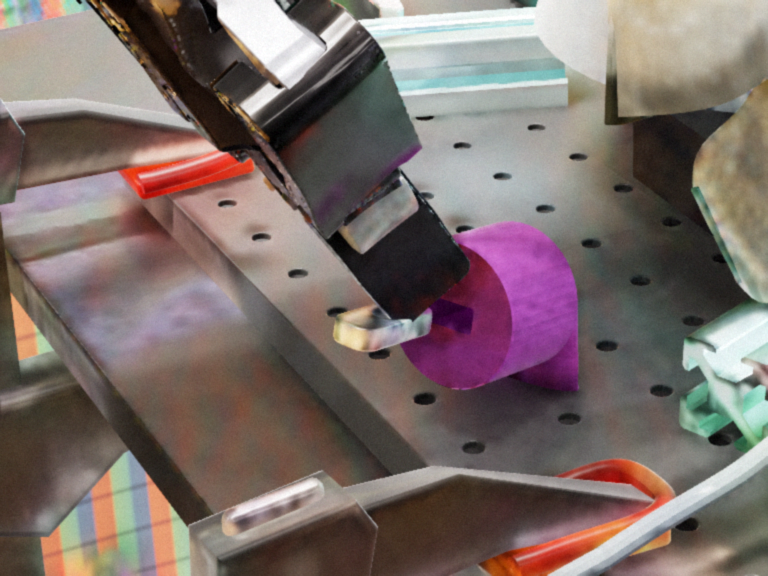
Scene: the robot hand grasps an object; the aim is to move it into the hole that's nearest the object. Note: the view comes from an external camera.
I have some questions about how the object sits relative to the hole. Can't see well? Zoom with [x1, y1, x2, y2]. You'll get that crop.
[280, 200, 490, 410]
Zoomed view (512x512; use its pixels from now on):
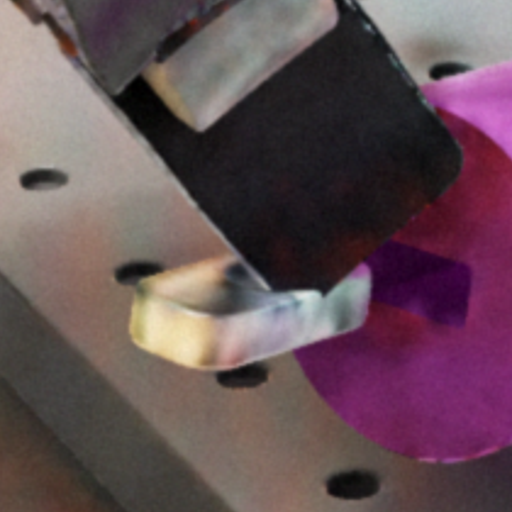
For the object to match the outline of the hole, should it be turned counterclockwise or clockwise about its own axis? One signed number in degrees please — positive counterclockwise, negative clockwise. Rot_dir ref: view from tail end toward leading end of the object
2
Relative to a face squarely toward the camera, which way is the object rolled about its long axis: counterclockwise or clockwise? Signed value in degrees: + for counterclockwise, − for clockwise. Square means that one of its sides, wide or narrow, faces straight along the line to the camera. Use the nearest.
-31
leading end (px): [337, 277]
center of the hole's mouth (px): [415, 280]
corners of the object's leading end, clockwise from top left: [300, 234], [382, 266], [375, 320], [292, 287]
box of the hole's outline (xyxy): [358, 231, 472, 331]
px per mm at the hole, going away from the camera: 8.2
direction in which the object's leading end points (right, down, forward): [0.62, -0.18, 0.76]
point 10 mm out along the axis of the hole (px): [352, 301]
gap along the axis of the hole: 12 mm
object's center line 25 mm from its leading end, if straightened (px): [170, 331]
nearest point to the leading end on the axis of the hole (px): [341, 305]
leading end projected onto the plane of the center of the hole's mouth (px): [411, 253]
